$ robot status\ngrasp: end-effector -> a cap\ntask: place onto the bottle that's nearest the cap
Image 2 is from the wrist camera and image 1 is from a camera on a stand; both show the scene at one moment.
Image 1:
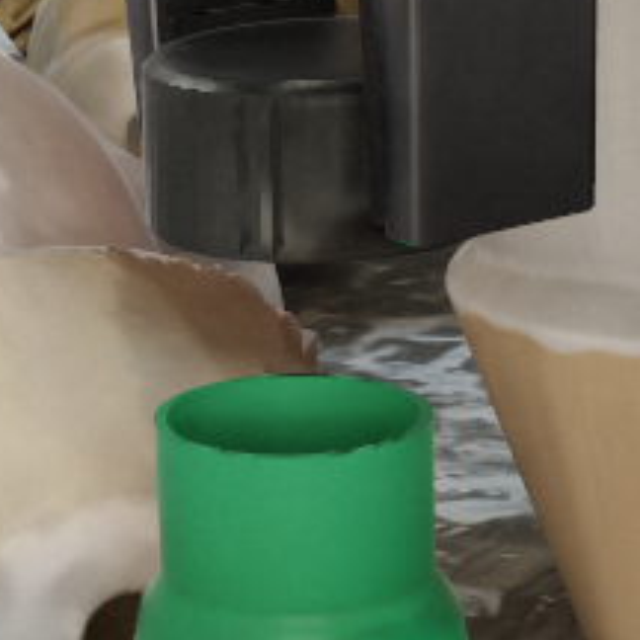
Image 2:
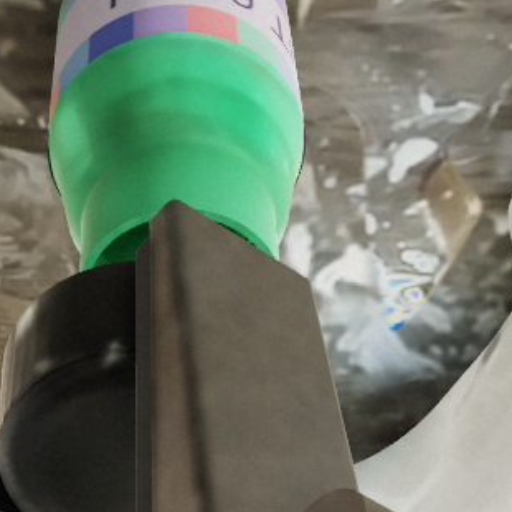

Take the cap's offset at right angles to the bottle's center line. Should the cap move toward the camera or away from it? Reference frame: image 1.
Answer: toward

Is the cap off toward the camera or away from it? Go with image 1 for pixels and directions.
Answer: away

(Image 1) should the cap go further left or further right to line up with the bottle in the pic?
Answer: further left

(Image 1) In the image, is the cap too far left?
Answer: No

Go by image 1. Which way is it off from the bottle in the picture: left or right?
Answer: Right
